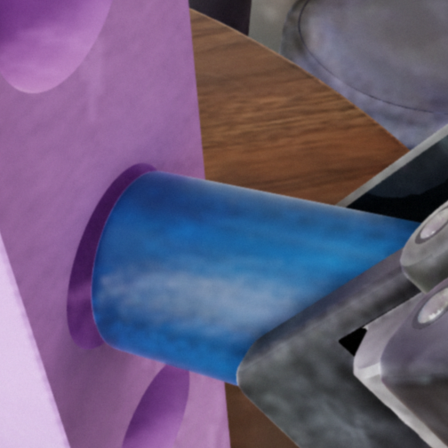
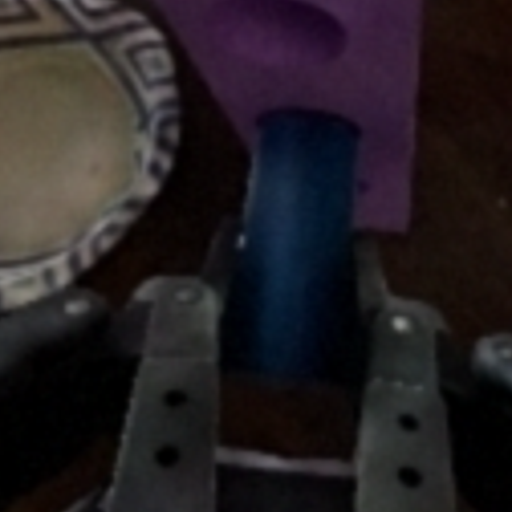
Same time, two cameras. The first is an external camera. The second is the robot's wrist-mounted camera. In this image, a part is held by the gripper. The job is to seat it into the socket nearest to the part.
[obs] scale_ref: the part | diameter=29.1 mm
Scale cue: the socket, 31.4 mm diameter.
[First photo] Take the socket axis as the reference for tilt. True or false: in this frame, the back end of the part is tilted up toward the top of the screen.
True
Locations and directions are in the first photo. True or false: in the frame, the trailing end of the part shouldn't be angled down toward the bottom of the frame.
False
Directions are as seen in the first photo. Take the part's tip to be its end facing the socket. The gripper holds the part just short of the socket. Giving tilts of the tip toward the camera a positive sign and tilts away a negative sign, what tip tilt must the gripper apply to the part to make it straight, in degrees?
+4°
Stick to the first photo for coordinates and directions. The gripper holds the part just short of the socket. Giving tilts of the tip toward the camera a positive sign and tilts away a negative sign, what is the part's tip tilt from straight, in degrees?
-4°
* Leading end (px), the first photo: (136, 259)
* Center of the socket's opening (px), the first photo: (118, 257)
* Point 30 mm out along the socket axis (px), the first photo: (295, 319)
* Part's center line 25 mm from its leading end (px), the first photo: (284, 296)
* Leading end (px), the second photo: (308, 138)
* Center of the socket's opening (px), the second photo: (308, 128)
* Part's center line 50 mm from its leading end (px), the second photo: (285, 332)
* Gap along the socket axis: 3.0 mm
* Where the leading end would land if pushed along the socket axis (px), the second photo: (310, 128)
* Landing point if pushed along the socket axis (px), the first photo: (120, 253)
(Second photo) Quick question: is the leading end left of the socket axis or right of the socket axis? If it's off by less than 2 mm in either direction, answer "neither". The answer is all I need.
neither
